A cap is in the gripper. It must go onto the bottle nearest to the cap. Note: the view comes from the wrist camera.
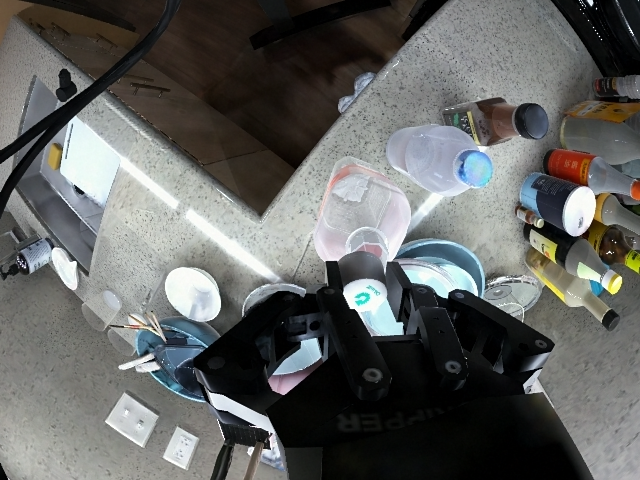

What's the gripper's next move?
Swing the cap's tail end 15 degrees towards the camera, pivoting on its leading end. Shift the cap 8 mm right and 2 mm towards the camera. Then slide it straight on.
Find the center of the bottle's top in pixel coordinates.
(369,260)
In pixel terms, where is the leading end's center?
(358,270)
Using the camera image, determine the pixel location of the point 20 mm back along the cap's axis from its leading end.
(361,292)
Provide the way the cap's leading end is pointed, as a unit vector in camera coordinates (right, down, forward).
[0.00, -0.59, 0.81]
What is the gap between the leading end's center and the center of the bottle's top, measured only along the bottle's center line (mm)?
7 mm
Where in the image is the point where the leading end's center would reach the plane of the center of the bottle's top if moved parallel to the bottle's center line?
(357,265)
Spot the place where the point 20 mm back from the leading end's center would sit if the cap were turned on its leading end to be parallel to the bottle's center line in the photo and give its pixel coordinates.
(360,286)
